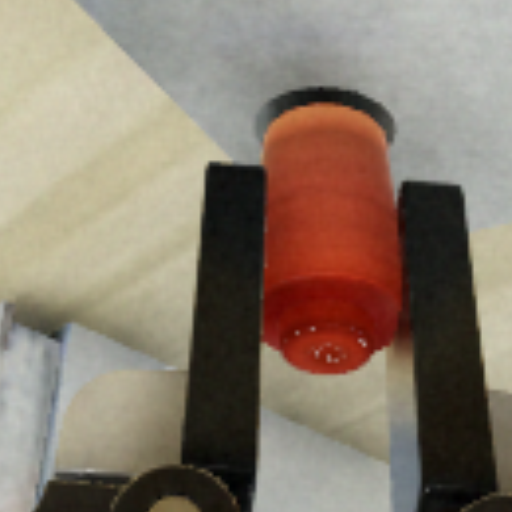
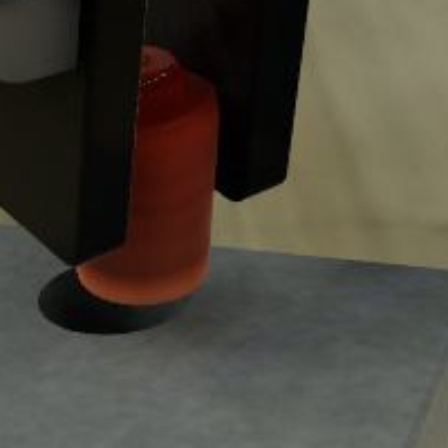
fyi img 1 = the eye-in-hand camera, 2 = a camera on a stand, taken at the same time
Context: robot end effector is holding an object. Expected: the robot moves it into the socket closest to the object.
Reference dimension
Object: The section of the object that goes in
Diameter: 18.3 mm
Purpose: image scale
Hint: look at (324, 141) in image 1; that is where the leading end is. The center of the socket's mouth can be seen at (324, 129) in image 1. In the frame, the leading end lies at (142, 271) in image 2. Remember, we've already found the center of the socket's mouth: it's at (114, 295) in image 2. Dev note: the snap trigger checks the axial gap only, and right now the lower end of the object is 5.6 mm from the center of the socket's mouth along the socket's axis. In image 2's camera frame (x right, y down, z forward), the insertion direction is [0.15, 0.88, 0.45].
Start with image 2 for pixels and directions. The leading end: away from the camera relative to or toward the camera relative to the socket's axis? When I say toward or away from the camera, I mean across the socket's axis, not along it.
toward
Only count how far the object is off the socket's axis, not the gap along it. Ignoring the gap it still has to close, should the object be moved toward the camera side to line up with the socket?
No
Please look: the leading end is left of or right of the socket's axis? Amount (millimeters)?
right, 4 mm
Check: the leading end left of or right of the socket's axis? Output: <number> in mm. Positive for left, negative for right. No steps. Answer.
-4
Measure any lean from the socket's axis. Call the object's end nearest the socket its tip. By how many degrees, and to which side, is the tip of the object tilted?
2° to the left
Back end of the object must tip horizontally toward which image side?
Left
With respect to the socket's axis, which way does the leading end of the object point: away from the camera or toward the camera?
away
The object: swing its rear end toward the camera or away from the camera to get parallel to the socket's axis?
away
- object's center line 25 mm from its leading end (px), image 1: (326, 327)
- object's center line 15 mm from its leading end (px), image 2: (137, 163)
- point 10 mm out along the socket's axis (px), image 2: (107, 224)
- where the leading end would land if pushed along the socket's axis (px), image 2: (146, 311)
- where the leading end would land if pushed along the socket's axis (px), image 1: (325, 103)
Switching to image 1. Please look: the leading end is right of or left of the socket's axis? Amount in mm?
0 mm
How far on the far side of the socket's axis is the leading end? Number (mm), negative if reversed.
-6
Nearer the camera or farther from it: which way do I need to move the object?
Farther from it.
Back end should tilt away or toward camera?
away
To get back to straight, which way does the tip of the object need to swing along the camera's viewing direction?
Toward the camera
